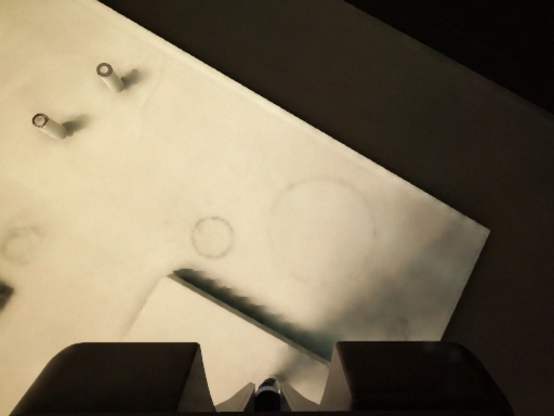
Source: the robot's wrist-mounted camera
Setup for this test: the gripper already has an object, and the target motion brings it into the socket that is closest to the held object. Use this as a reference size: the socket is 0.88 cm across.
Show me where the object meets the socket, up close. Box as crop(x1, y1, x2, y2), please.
crop(200, 306, 310, 416)
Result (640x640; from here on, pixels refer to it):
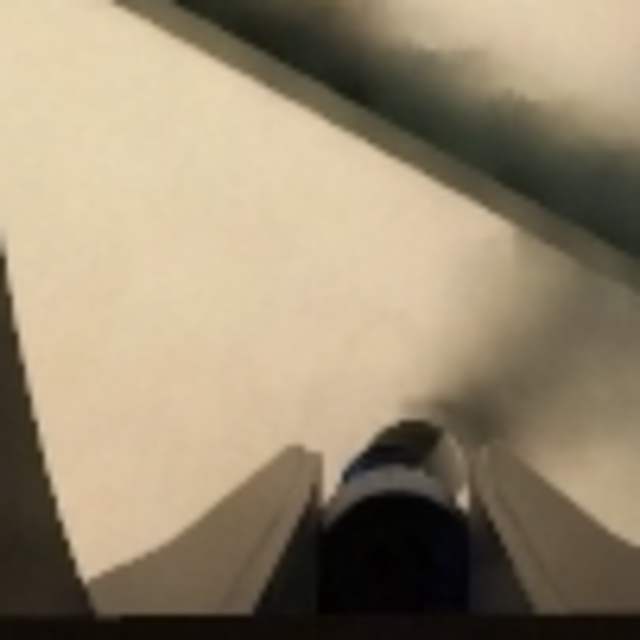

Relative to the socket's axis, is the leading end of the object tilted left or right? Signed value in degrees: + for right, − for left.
0

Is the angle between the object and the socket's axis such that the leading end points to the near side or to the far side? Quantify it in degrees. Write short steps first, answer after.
Leading end at [384, 494]
20 mm back along its center line: [392, 557]
If it were straight, that would be at [401, 608]
The difference has a component of 49.7 px to the near side
At about 14.13 px/mm, that's 49.7 / 14.13 = 3.5 mm
Its rear end leans asin(3.5 / 20) = 10° that way, so its leading end points to the far side
So: 10 degrees to the far side
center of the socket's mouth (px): [411, 475]
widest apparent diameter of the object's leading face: 106 px
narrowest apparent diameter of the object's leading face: 94 px
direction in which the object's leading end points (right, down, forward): [-0.06, 0.28, 0.96]
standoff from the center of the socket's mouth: 3.3 mm
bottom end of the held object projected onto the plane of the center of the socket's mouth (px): [381, 478]
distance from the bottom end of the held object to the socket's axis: 2.6 mm
